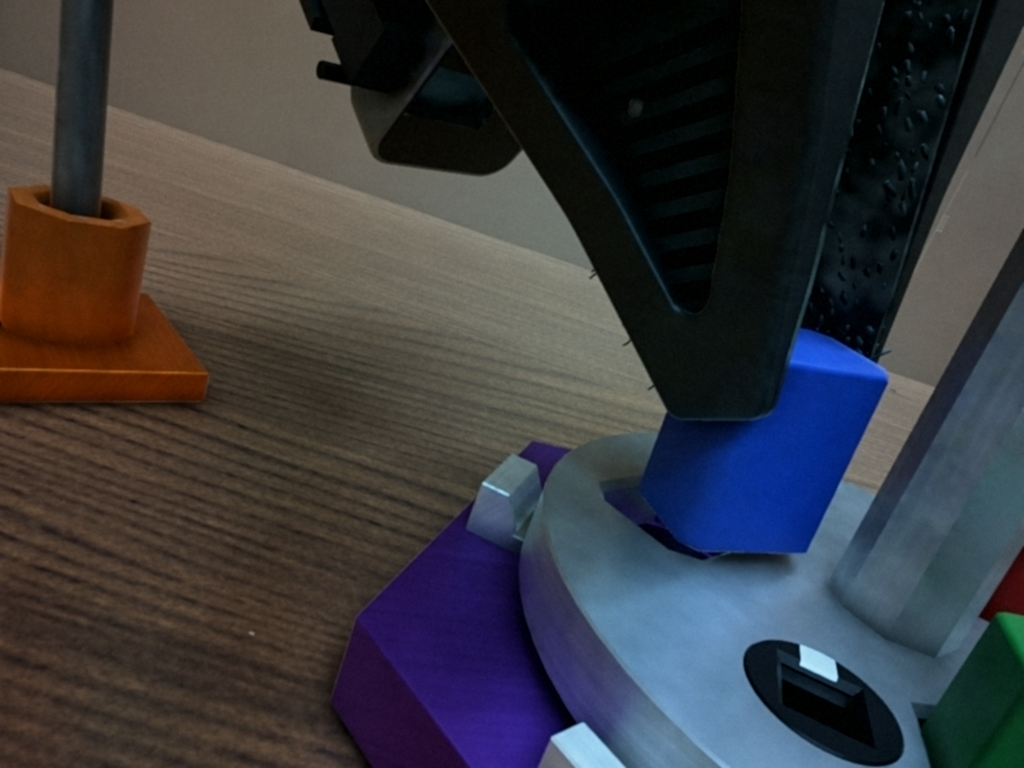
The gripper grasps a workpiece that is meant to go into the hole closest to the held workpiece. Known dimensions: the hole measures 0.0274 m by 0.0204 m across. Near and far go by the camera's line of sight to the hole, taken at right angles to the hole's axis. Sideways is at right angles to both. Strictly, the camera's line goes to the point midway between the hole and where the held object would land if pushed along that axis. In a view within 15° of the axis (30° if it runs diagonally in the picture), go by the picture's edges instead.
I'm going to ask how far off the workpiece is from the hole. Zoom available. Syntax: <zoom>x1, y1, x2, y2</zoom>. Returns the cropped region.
<zoom>584, 290, 1024, 730</zoom>
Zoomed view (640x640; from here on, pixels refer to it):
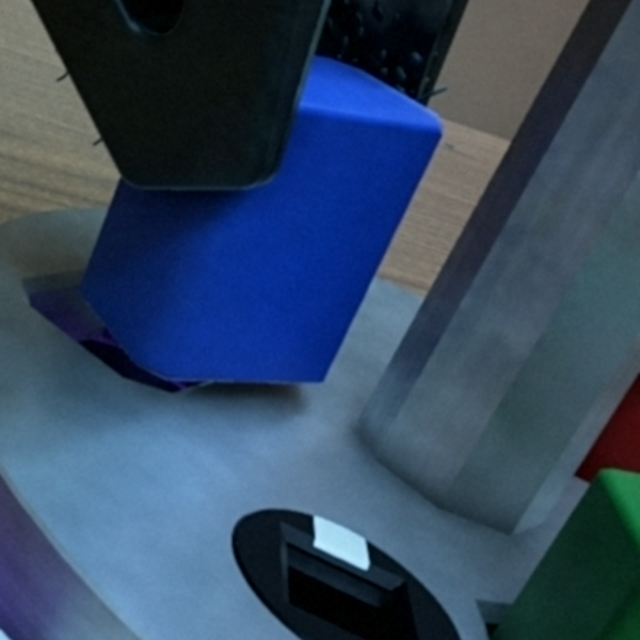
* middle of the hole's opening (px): (146, 321)
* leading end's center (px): (199, 335)
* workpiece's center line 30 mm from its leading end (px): (301, 94)
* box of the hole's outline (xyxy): [26, 265, 262, 388]
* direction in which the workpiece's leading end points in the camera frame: [-0.25, 0.90, 0.37]
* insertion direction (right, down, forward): [-0.31, 0.89, 0.33]
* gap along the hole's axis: 2.5 mm
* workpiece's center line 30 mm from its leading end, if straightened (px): (314, 95)
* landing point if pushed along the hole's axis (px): (190, 353)

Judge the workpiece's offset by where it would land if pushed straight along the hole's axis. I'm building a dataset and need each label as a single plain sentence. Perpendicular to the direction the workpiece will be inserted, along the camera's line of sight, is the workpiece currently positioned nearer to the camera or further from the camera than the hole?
It is positioned nearer to the camera.

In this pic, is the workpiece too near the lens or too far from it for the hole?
Too near

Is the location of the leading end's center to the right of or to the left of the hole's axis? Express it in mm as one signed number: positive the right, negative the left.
5.9

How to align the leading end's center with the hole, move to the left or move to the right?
left

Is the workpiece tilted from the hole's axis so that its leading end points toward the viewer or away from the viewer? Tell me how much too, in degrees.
away, 3.5 degrees

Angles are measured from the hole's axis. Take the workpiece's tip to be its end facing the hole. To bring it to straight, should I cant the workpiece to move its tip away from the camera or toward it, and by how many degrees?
Tip toward the camera, 3.5°

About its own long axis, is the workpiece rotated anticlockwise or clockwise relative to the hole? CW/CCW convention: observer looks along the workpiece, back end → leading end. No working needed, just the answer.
clockwise

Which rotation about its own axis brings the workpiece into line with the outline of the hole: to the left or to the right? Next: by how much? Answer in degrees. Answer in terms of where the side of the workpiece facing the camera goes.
right, 23.2 degrees

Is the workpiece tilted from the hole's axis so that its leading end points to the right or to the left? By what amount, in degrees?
right, 2.3 degrees

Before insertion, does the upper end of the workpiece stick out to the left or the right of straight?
left

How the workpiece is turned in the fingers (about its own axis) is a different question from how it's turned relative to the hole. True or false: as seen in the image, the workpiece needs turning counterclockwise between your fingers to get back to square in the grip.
True
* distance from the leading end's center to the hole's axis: 6.7 mm
